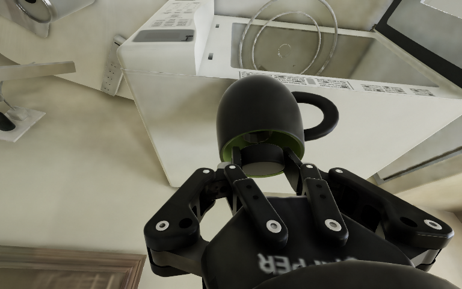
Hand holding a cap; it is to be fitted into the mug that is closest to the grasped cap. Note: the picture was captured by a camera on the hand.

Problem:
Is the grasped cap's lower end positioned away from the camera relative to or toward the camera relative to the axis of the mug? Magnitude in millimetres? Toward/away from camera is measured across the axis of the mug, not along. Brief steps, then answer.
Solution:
Leading end at (259, 152), mug at (260, 157)
Gap along the axis ≈ 5.7 mm
Pushed straight in, it lands at (259, 148)
Its miss has a component of 9.8 px toward the camera
Scale that way ≈ 0.57 px/mm
Offset = 9.8 / 0.57 = 17.2 mm
Answer: toward, 17.2 mm
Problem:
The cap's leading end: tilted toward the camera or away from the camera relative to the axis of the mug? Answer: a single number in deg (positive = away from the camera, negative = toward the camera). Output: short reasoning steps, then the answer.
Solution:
Leading end at (259, 152)
10 mm back along its center line: (260, 162)
If it were straight, that would be at (260, 161)
The difference has a component of 1.3 px away from the camera
At about 0.58 px/mm, that's 1.3 / 0.58 = 2.2 mm
Its back end leans asin(2.2 / 10) = 13° that way, so its leading end points toward the camera
Answer: -13
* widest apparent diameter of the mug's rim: 79 px
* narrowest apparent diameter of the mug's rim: 45 px
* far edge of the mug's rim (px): (262, 176)
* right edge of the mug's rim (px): (301, 153)
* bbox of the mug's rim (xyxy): [222, 131, 301, 176]
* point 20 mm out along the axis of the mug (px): (262, 174)
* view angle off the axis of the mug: 56°
